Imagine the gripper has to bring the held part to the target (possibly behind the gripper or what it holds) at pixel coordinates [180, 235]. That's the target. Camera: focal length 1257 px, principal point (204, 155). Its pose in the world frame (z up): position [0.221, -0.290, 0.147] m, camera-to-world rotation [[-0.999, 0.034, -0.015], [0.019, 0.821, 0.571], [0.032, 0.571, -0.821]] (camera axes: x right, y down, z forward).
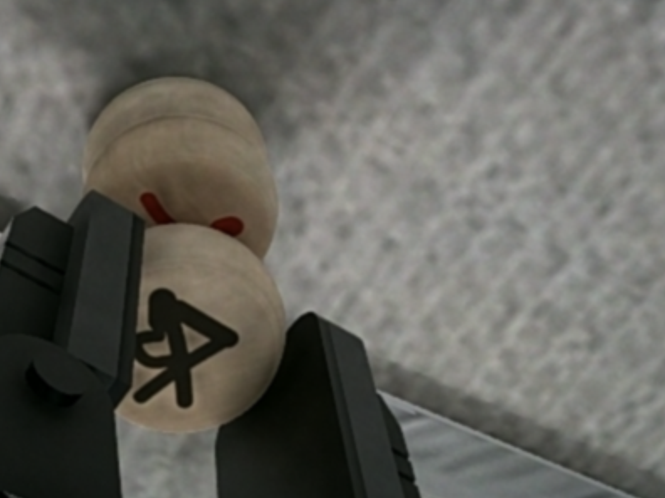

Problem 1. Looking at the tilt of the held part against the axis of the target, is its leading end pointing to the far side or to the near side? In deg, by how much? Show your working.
If it were straight, the held part would be seen about 42° from end-on
It's seen about 30° from end-on
Its tail end leans 42 - 30 = 12° to the near side, so its leading end points to the far side
=> Far side, 12 degrees

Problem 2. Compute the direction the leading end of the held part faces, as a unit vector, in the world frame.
[-0.01, 0.20, -0.98]

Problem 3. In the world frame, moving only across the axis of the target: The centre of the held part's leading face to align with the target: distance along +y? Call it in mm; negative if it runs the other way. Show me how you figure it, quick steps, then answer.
Move right ≈ 0.4 mm, along [-1.00, 0.01, 0.00]
Move to the far side ≈ -5.4 mm, along [0.01, 1.00, 0.00]
y: 0.4 × 0.01 + -5.4 × 1.0 = -5.4 mm
=> -5.4

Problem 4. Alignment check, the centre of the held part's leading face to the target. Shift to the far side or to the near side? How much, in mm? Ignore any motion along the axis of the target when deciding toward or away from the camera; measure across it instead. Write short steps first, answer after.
Leading end at (179, 304), target at (180, 235)
Gap along the axis ≈ 6.8 mm
Pushed straight on, it lands at (178, 269)
Its miss has a component of 33.2 px to the far side
Scale that way ≈ 6.13 px/mm
Offset = 33.2 / 6.13 = 5.4 mm
=> Near side, 5.4 mm

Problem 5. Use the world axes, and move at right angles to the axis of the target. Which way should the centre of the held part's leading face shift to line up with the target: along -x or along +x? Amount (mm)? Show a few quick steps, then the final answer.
Move right ≈ 0.4 mm, along [-1.00, 0.01, 0.00]
Move to the far side ≈ -5.4 mm, along [0.01, 1.00, 0.00]
x: 0.4 × -1.0 + -5.4 × 0.01 = -0.5 mm
=> -x, 0.5 mm

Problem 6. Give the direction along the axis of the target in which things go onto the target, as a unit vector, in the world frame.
[0.00, 0.00, -1.00]

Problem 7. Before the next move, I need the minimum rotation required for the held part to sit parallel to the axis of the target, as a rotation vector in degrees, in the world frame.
[-11, 0, 0]

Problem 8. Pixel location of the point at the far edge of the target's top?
(182, 306)

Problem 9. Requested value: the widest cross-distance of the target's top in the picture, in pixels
186 px

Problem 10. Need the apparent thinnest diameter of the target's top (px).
145 px

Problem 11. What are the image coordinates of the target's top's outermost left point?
(87, 238)

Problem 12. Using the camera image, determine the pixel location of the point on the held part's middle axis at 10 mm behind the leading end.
(179, 348)

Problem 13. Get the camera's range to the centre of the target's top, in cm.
15.8 cm

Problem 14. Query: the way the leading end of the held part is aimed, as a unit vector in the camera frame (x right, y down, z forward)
[-0.02, -0.40, 0.92]

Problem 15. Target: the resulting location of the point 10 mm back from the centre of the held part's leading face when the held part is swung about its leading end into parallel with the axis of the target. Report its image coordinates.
(180, 361)

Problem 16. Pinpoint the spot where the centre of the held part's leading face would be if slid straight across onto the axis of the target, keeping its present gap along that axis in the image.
(181, 270)
